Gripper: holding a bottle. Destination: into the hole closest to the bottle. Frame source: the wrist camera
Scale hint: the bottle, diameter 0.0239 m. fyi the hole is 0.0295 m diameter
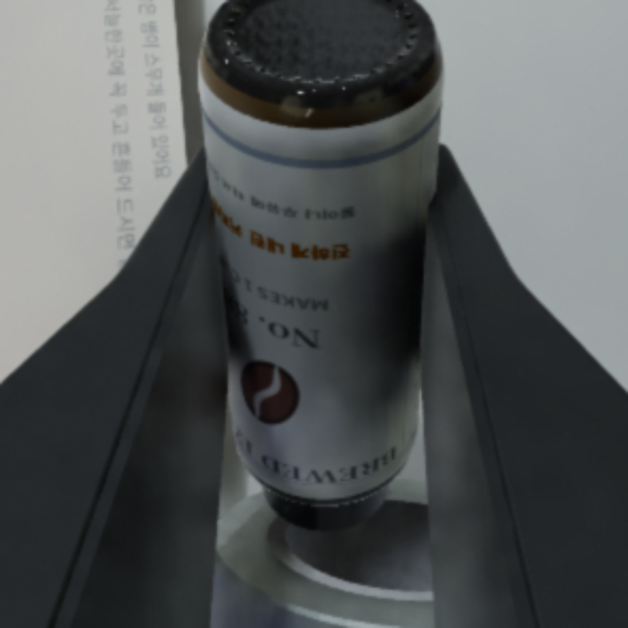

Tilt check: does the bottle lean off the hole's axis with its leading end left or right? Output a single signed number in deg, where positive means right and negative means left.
2

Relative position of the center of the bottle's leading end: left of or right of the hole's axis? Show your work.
Leading end at [325, 476], hole at [397, 541]
Gap along the axis ≈ 6.0 mm
Pushed straight in, it lands at [322, 517]
Its miss has a component of 76.6 px left
Scale that way ≈ 7.47 px/mm
Offset = 76.6 / 7.47 = 10.3 mm
Final answer: left

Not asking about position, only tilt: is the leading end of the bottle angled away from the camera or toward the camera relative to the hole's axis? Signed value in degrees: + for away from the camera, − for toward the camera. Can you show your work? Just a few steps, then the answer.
If it were straight, the bottle would be seen about 70° from end-on
It's seen about 37° from end-on
Its tail end leans 70 - 37 = 33° toward the camera, so its leading end points away from the camera
Final answer: 33

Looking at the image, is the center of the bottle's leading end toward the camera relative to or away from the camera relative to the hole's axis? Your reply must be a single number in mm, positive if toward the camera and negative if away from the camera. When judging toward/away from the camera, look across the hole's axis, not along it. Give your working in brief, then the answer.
Leading end at [325, 476], hole at [397, 541]
Gap along the axis ≈ 6.0 mm
Pushed straight in, it lands at [322, 517]
Its miss has a component of 17.2 px away from the camera
Scale that way ≈ 2.9 px/mm
Offset = 17.2 / 2.9 = 5.9 mm
Final answer: -5.9

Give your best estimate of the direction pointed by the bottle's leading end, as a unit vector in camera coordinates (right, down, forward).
[-0.01, 0.73, 0.69]

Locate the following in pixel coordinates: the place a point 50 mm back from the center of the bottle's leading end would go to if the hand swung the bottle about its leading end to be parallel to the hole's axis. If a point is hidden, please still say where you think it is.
[352, 105]
